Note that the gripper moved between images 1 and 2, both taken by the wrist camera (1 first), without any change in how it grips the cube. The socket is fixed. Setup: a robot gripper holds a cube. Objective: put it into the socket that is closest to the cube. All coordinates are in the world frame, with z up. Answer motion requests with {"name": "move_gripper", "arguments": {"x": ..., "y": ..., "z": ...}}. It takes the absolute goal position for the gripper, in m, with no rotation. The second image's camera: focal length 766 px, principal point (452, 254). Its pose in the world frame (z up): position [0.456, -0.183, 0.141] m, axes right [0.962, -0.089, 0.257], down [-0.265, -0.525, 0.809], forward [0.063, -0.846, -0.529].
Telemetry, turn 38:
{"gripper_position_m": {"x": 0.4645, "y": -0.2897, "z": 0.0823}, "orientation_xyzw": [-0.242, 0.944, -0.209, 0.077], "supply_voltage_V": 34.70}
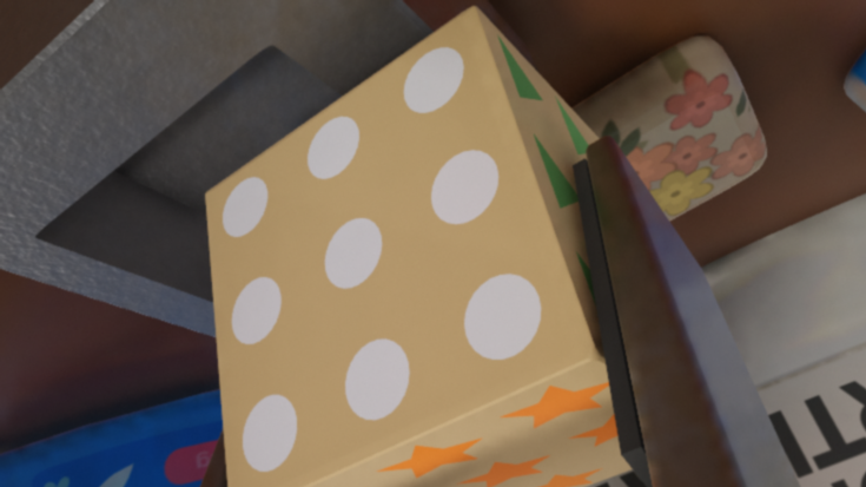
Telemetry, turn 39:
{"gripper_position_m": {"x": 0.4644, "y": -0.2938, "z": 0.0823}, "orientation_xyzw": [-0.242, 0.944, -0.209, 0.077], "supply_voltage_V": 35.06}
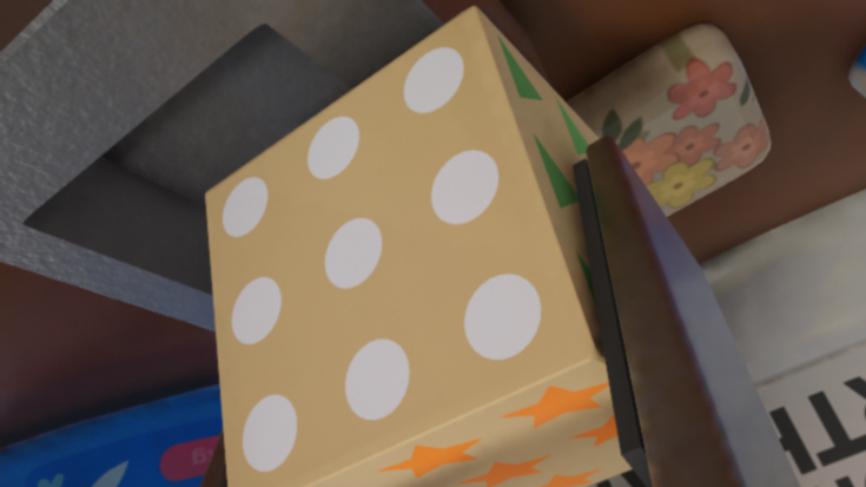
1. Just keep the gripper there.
{"name": "move_gripper", "arguments": {"x": 0.4644, "y": -0.2938, "z": 0.0823}}

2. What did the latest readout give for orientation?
[-0.242, 0.944, -0.209, 0.077]
